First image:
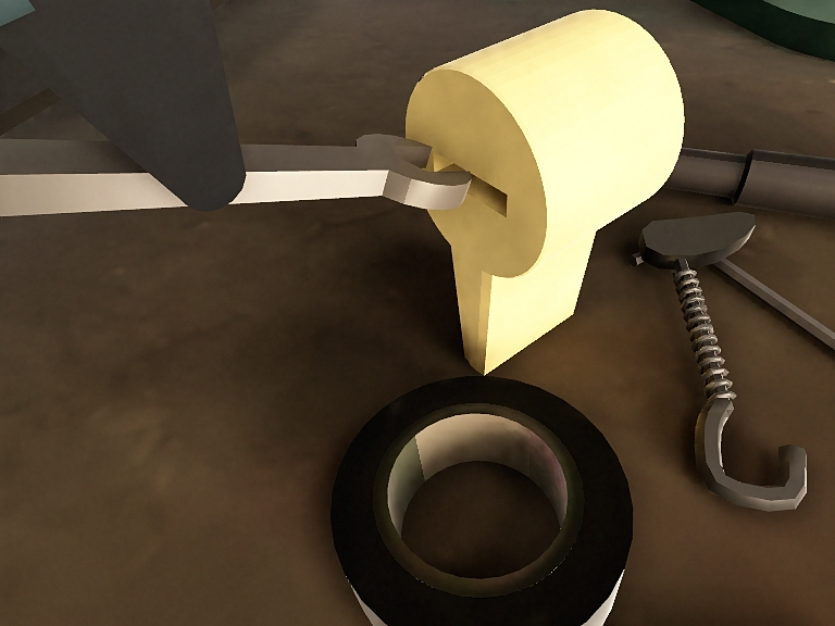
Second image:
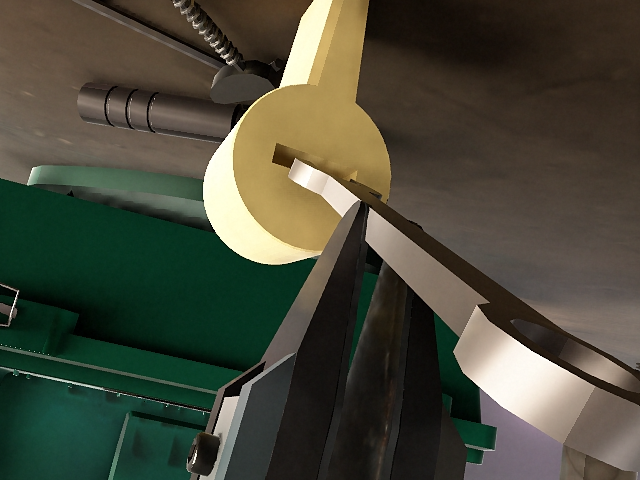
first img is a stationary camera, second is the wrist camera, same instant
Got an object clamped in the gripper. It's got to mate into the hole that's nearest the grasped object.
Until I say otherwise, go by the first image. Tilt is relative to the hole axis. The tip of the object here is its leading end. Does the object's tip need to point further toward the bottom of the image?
No

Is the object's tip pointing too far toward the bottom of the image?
Yes

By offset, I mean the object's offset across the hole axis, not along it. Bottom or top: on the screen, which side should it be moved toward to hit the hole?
bottom

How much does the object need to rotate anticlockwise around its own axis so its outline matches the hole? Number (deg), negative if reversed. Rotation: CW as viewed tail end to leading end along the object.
5

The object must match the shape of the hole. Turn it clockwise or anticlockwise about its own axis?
anticlockwise

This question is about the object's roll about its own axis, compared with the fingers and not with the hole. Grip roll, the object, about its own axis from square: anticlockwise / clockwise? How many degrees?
1 deg anticlockwise

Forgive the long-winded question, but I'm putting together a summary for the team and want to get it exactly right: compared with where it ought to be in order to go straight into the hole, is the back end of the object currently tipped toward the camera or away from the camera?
Toward

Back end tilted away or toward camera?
toward

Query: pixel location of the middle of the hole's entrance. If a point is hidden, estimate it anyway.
x=467, y=182

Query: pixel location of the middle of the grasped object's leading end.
x=447, y=169

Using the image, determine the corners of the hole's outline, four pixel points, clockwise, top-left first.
x=432, y=150, x=507, y=194, x=506, y=218, x=434, y=172

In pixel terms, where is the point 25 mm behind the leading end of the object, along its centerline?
x=342, y=171

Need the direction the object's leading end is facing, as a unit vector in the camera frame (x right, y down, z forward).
[0.72, -0.20, 0.66]

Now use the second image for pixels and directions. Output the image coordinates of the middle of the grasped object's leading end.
x=327, y=178

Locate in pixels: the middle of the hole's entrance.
x=315, y=166

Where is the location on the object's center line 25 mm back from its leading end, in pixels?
x=350, y=198

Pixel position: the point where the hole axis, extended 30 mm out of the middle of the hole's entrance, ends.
x=369, y=131

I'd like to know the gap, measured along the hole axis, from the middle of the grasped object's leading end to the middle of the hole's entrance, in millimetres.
3.0

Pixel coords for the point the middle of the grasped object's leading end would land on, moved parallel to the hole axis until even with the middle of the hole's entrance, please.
x=322, y=181

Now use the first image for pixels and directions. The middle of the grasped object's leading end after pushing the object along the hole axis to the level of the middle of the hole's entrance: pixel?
x=458, y=163

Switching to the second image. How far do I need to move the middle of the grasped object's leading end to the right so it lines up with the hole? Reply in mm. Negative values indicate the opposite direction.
-1.8

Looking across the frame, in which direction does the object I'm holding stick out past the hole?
To the right.

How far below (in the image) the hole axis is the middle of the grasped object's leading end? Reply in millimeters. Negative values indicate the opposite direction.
3.7

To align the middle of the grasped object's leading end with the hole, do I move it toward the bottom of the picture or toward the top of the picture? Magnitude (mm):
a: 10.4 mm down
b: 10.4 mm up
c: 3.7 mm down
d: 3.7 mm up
d
